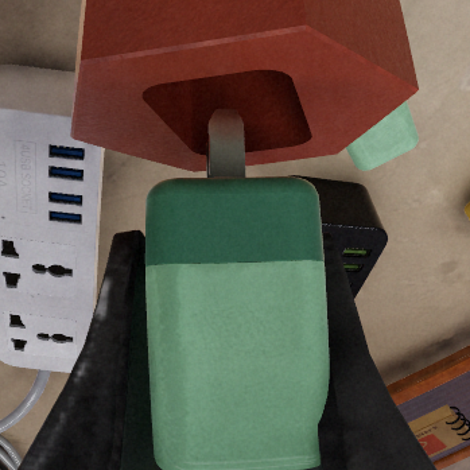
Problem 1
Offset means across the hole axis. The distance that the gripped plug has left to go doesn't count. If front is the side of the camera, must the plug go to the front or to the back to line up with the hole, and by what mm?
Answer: To the back, 6.6 mm.
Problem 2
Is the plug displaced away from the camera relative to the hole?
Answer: No
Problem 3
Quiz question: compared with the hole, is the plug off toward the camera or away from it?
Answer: Toward it
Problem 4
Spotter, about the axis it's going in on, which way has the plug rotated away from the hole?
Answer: Clockwise
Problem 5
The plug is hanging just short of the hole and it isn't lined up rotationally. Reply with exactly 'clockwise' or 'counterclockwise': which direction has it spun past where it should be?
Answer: clockwise
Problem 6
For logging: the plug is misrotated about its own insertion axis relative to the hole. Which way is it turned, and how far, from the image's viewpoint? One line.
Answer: clockwise 18 degrees
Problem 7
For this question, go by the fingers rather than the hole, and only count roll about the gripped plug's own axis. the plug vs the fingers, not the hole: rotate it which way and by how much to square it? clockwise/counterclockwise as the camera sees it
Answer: counterclockwise, 7°
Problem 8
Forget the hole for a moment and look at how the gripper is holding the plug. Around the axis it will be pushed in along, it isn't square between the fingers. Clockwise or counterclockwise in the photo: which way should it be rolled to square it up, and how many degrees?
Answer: counterclockwise, 7 degrees
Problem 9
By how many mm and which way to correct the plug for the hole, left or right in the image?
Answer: 2.4 mm right
